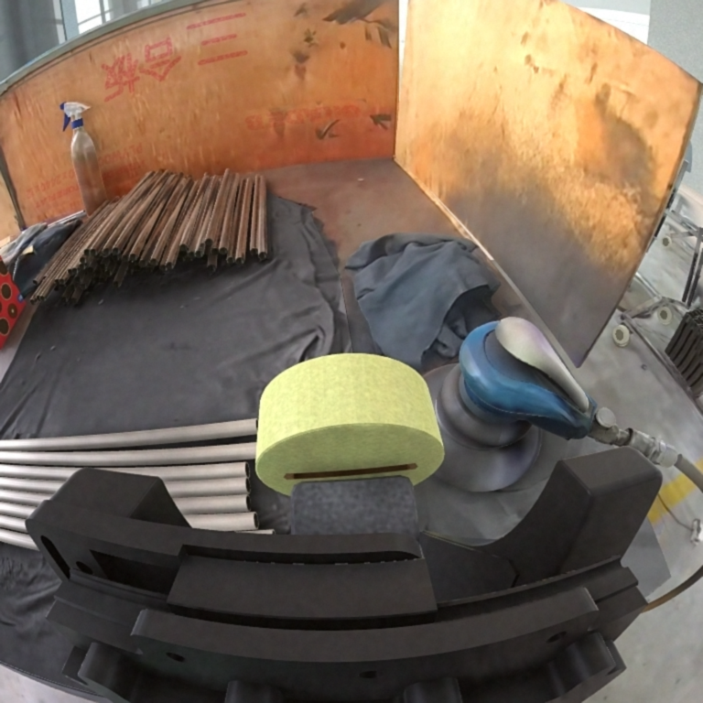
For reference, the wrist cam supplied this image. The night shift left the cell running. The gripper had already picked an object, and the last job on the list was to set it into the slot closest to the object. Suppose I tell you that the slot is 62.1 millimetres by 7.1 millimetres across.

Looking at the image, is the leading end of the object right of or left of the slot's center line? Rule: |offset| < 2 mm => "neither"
neither

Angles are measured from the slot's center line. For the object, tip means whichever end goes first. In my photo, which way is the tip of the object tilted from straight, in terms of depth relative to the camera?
Toward the camera

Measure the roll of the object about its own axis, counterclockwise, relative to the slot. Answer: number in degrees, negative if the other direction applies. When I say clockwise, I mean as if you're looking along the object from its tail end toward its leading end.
-1

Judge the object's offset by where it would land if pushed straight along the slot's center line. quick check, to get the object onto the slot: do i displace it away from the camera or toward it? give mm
away from the camera, 6.2 mm

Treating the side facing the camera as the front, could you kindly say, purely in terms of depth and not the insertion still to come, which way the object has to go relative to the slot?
Toward the back
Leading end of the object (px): (351, 478)
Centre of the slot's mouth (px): (351, 472)
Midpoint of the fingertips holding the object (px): (354, 543)
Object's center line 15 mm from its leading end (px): (353, 507)
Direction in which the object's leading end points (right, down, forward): [-0.07, -0.79, 0.61]
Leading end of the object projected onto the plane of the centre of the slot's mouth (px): (350, 468)
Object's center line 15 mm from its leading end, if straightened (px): (354, 507)
